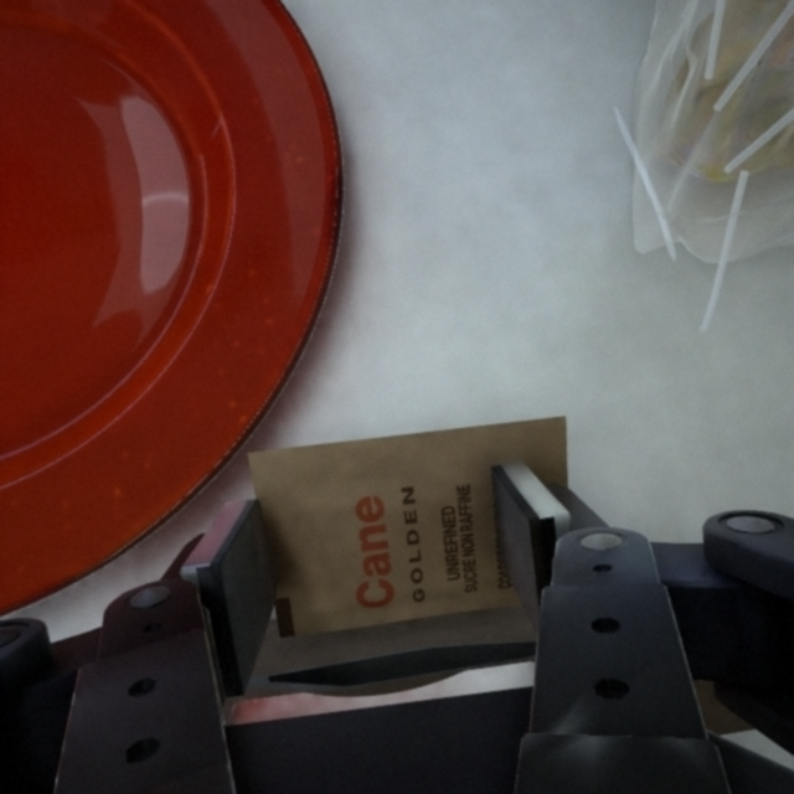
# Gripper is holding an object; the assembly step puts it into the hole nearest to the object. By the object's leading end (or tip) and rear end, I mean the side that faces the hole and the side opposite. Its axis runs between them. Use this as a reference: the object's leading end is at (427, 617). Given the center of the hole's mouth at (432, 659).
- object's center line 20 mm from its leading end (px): (418, 534)
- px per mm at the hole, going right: 4.8
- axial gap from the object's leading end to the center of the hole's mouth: 5.6 mm
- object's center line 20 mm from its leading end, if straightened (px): (417, 535)
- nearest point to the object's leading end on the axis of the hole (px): (430, 636)
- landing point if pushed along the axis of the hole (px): (429, 639)
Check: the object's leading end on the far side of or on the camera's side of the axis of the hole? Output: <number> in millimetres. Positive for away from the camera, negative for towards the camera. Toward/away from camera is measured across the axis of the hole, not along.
6.7
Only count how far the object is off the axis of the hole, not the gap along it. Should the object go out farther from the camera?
No
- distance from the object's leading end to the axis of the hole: 6.7 mm
